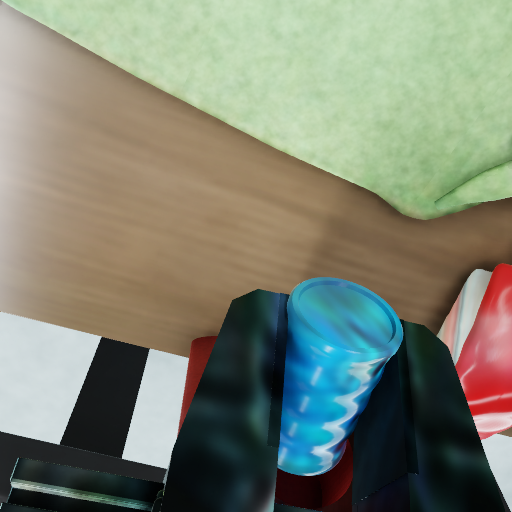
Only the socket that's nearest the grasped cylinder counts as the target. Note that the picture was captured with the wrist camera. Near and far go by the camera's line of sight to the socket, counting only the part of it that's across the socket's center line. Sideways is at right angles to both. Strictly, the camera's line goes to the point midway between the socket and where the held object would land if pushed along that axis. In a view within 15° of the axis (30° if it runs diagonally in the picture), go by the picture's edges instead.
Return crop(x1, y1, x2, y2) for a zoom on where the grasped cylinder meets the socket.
crop(180, 212, 480, 512)
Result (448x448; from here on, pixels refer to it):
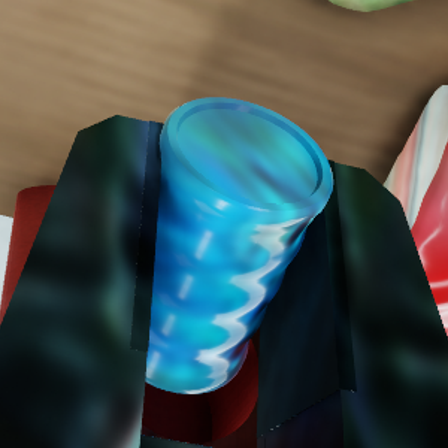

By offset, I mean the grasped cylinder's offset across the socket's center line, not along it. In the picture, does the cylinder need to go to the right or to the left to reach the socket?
It needs to go to the right.

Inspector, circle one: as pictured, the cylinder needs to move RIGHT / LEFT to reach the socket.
Right

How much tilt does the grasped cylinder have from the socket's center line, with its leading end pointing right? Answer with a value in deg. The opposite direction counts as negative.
+7

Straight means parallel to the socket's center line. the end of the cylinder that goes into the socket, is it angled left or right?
right

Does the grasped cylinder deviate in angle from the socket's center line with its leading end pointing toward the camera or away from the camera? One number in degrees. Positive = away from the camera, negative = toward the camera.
-9

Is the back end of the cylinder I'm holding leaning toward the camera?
No.

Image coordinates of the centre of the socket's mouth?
(181, 357)

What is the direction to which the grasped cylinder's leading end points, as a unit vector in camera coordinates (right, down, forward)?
[-0.24, 0.81, 0.54]

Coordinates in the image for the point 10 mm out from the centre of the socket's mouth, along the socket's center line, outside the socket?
(204, 326)

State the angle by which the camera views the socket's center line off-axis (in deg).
32°

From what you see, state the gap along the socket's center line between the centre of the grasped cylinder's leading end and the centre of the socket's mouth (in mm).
4.4 mm

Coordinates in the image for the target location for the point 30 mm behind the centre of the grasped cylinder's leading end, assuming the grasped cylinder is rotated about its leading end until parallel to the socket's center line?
(247, 215)

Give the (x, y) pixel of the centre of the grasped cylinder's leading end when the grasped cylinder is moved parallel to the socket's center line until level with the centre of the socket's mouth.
(162, 342)
